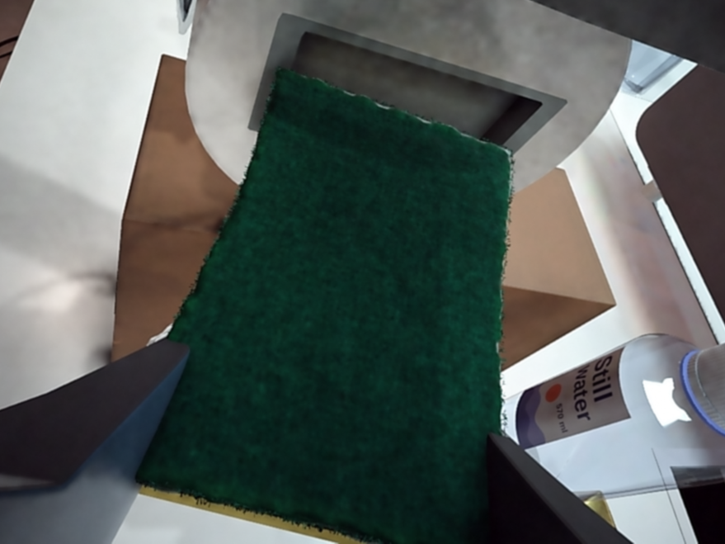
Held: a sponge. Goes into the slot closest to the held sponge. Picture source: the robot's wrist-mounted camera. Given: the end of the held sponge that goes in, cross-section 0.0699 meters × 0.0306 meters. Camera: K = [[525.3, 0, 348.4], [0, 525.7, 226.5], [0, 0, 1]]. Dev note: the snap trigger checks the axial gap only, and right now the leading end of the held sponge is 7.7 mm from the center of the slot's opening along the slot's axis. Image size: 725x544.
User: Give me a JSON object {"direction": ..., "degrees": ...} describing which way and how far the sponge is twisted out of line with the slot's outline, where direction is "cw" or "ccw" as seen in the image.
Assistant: {"direction": "ccw", "degrees": 6}
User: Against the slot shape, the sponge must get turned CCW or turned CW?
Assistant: CW
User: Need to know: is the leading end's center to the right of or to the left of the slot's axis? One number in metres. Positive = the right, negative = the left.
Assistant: -0.0078
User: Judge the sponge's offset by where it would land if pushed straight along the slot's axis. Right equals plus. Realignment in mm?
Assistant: 7.8 mm
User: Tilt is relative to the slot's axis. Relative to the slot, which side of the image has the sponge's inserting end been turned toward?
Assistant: Right
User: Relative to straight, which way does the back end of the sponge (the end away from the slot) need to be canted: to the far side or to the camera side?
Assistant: Far side
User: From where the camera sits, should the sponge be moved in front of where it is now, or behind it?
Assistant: in front
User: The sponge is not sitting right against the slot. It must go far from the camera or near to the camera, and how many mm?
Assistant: Near to the camera, by 0.8 mm.
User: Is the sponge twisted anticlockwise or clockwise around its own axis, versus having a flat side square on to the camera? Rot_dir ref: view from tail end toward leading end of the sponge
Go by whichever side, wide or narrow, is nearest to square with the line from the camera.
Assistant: Clockwise
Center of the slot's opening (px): (405, 114)
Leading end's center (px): (382, 139)
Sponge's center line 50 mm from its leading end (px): (349, 287)
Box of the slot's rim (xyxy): [267, 29, 544, 174]
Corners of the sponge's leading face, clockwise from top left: (277, 59), (515, 145), (466, 204), (261, 134)
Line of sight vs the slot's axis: 46°
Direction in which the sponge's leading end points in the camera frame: [0.19, -0.80, 0.56]
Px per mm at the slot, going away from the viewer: 2.4
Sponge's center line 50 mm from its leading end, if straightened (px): (401, 294)
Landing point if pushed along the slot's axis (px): (379, 120)
